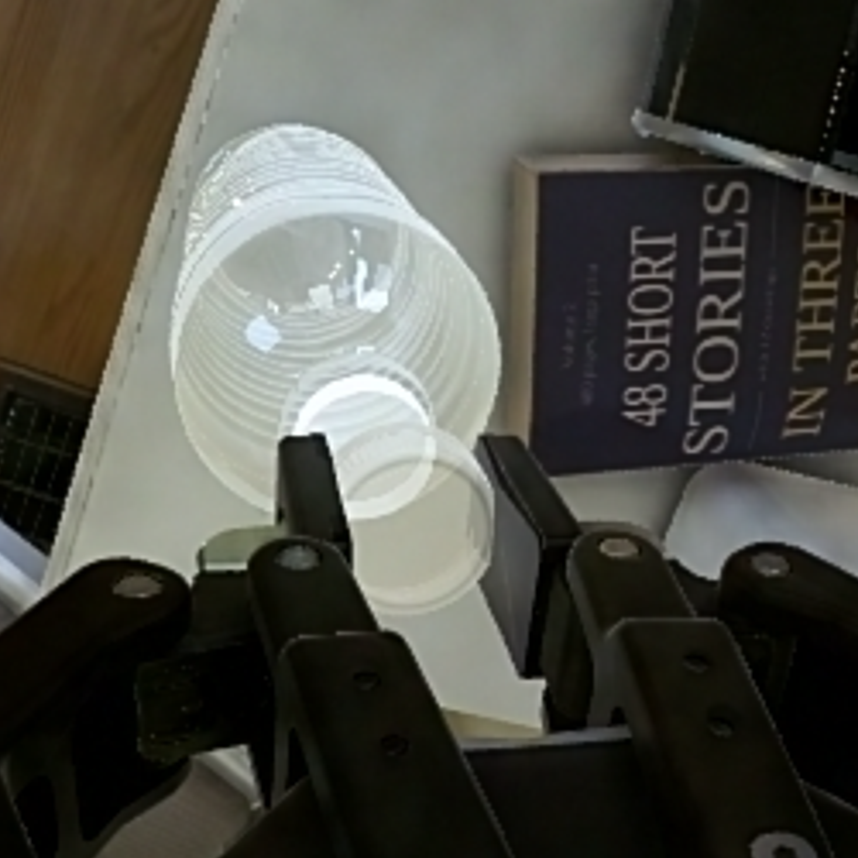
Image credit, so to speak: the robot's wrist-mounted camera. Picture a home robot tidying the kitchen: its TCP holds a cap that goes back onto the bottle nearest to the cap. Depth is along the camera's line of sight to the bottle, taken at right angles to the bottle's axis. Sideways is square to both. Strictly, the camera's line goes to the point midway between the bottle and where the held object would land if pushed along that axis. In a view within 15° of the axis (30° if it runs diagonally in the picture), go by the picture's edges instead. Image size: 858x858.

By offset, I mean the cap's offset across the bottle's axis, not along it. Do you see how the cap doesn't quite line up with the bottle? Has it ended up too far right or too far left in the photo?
It's ended up too far right.
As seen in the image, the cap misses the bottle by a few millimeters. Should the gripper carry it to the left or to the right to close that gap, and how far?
To the left, 2.5 mm
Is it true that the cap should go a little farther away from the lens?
No
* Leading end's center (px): (399, 508)
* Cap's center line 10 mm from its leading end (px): (411, 532)
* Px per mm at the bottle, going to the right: 6.5
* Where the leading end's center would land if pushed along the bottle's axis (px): (396, 498)
